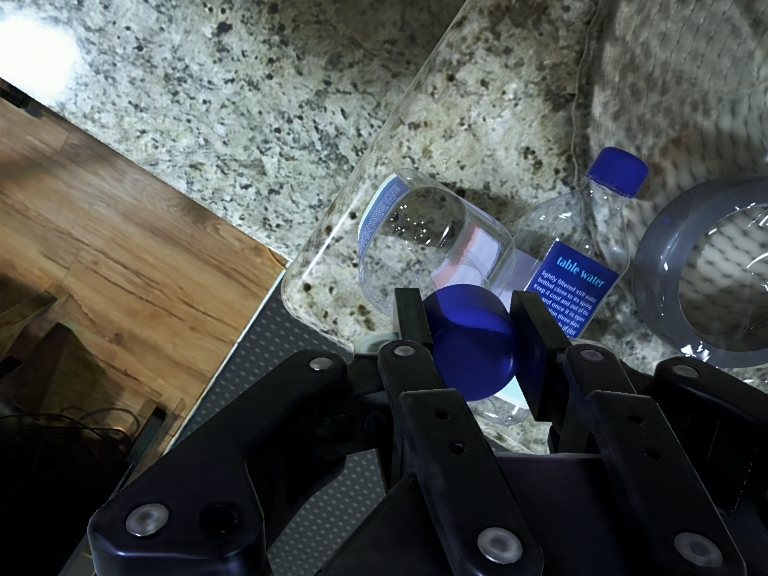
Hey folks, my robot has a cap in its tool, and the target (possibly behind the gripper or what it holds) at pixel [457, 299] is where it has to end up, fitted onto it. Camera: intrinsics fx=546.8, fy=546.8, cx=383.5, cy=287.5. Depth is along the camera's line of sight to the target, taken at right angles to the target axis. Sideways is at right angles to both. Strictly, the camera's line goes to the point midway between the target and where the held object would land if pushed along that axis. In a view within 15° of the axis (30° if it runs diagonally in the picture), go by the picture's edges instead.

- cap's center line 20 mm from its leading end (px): (470, 362)
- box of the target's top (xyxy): [421, 265, 492, 332]
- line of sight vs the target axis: 21 degrees
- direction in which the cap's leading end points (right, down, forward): [-0.03, -0.40, 0.91]
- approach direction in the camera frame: [-0.05, -0.28, 0.96]
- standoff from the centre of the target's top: 25 mm
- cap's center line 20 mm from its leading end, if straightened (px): (472, 354)
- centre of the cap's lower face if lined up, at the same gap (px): (471, 323)
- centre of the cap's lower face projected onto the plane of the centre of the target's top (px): (446, 304)
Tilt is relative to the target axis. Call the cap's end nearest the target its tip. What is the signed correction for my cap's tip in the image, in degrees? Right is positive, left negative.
-5°
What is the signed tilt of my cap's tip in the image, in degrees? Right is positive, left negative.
5°
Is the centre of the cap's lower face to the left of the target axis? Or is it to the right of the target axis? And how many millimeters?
left, 4 mm
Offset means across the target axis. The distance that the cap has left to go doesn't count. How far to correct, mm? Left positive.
-4 mm
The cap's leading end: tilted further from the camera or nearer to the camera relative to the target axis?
nearer
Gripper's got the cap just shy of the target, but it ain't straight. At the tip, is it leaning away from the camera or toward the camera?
Toward
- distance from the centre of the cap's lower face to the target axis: 4 mm
